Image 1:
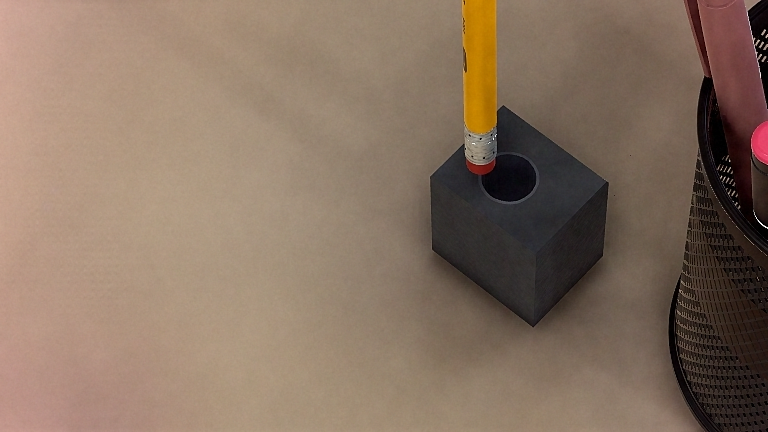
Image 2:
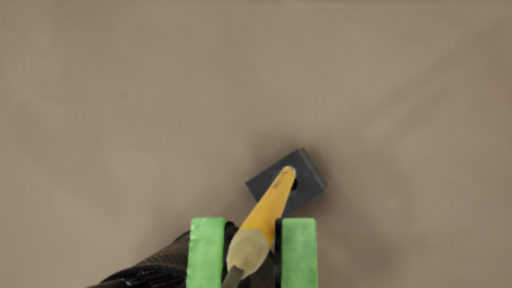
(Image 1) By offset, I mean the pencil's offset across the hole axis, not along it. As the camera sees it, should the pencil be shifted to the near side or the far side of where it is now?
the near side
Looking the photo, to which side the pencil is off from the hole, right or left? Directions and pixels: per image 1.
Left
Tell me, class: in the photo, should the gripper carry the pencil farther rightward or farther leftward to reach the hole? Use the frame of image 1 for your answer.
It should carry it farther rightward.
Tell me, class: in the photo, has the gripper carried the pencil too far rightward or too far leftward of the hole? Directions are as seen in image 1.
It has carried it too far leftward.
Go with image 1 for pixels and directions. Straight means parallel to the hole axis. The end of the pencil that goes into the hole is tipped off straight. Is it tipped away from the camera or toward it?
toward
